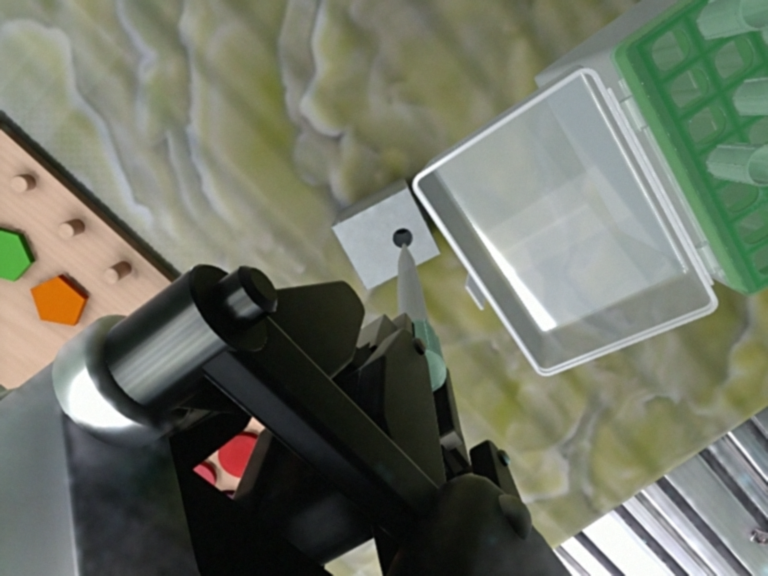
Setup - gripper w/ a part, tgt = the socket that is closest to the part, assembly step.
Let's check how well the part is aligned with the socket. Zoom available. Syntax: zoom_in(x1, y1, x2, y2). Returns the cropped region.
zoom_in(360, 190, 460, 290)
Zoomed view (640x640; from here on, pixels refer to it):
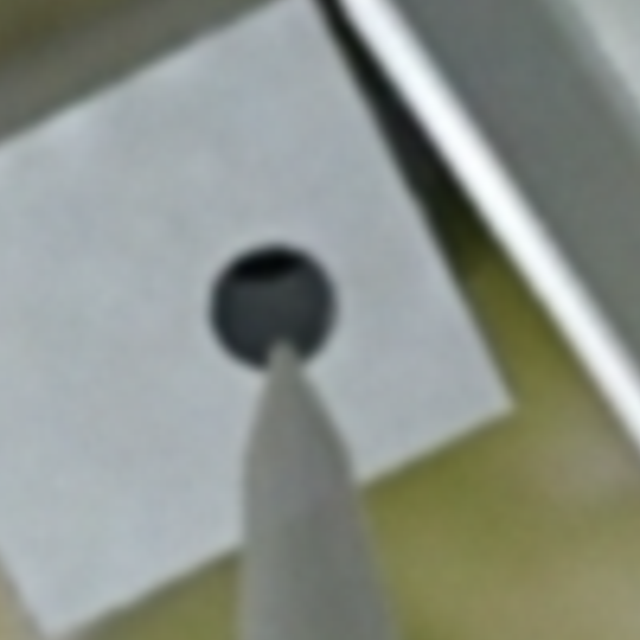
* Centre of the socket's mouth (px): [273, 308]
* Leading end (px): [283, 353]
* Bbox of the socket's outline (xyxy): [208, 244, 338, 372]
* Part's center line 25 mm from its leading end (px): [292, 427]

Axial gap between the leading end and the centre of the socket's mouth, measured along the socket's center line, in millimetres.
Can't tell exactly when looking along the axis: probably 0 to 16 mm. A look from the side would settle it.

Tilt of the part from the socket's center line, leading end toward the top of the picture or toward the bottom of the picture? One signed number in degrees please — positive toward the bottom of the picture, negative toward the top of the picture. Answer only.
-0.6

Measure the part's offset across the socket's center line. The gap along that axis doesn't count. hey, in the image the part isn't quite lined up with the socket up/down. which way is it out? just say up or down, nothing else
down

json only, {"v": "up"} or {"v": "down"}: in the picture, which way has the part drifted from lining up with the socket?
{"v": "down"}
